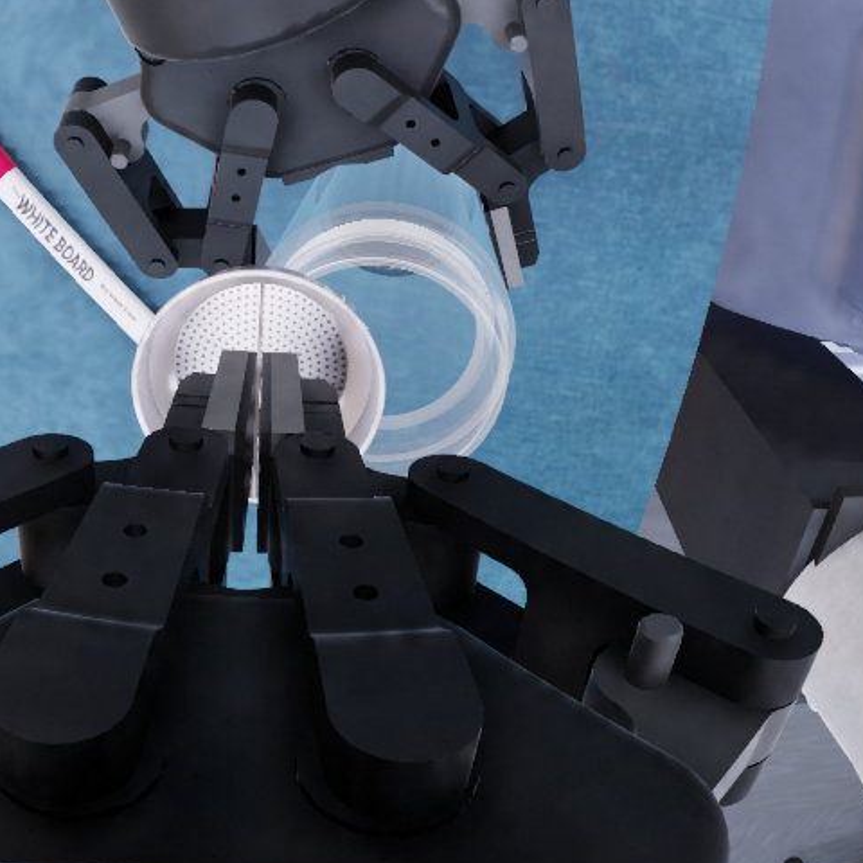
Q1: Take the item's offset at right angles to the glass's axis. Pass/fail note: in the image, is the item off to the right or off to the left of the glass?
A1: Off to the left
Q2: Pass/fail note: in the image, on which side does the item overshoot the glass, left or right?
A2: Left
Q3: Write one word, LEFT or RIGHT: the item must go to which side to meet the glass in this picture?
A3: RIGHT
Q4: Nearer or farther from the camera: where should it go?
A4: farther
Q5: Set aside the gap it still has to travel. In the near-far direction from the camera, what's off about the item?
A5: It's too near the camera.
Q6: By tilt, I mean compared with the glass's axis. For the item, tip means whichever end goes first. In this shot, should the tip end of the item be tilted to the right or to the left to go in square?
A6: It should be tilted to the right.
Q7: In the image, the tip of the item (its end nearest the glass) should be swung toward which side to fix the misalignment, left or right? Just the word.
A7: right
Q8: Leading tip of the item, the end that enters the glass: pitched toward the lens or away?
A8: Away
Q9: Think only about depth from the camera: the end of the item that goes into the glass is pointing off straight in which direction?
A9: Away from the camera
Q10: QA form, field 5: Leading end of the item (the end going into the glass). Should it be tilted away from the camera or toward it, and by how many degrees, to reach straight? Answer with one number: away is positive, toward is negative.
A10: -6°
